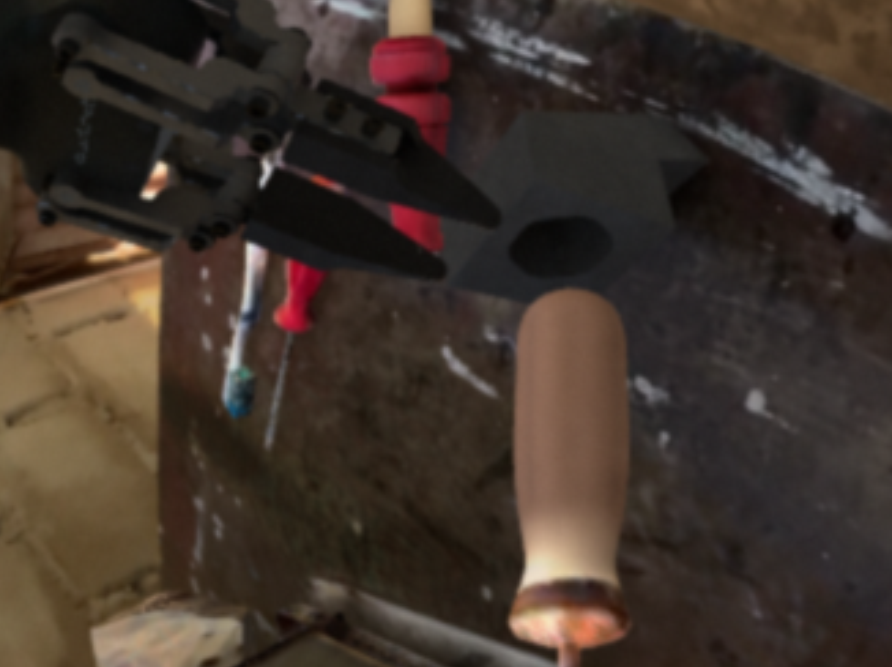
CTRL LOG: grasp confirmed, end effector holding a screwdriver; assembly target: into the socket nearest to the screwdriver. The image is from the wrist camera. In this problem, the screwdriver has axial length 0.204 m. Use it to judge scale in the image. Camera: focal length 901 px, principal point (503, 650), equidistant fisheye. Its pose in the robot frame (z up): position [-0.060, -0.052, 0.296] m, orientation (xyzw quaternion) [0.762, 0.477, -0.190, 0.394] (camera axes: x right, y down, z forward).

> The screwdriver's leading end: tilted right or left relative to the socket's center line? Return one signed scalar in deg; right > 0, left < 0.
6.8
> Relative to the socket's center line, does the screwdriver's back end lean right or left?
left
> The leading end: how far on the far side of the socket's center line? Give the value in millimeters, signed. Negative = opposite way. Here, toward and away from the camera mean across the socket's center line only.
0.1
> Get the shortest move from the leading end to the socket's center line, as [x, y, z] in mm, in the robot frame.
[-0.1, -0.1, 0.2]
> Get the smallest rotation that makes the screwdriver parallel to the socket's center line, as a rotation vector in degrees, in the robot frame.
[-2, 6, 3]
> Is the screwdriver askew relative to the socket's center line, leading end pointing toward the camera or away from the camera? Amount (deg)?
away, 1.3°
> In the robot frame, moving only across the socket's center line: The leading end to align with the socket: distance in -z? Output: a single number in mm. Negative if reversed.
-0.2
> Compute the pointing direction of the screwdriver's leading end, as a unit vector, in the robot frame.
[-0.82, 0.07, -0.56]
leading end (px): (571, 305)
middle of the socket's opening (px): (561, 248)
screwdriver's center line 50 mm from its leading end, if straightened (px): (594, 453)
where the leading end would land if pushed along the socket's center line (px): (561, 248)
